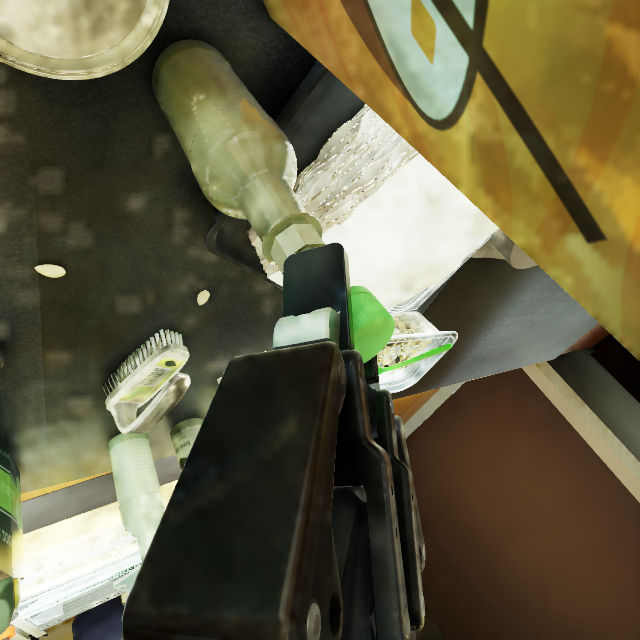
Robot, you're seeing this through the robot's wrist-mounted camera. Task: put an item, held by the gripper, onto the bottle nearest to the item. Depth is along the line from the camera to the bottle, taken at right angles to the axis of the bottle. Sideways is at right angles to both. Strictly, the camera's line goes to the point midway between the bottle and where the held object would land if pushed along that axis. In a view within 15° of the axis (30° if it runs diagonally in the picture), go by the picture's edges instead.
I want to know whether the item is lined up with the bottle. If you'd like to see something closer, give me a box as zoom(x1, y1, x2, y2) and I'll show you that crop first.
zoom(250, 230, 400, 380)
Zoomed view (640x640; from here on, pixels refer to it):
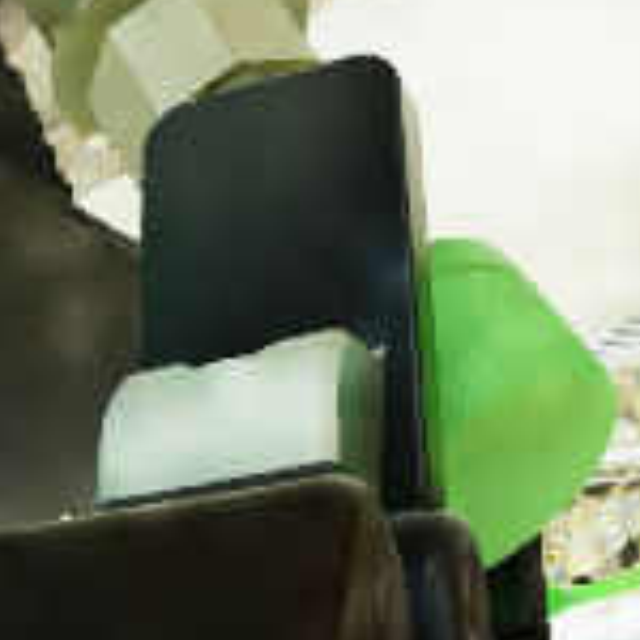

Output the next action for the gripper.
Swing the item's tail end 5 deg left, pivoting on its leading end. Move the item 0.9 mm closer to the camera. Then guide it straight on.

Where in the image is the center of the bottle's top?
(246, 146)

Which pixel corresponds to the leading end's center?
(384, 357)

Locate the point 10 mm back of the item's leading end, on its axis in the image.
(450, 442)

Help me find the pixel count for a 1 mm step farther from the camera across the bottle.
7.1

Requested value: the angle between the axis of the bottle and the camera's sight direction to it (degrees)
51

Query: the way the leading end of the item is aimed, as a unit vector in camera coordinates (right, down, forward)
[-0.50, -0.69, 0.53]

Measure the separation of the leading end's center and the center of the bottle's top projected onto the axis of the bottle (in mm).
25.8

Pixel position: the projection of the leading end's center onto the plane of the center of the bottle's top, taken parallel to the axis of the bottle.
(252, 150)

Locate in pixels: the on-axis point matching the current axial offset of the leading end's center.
(378, 354)
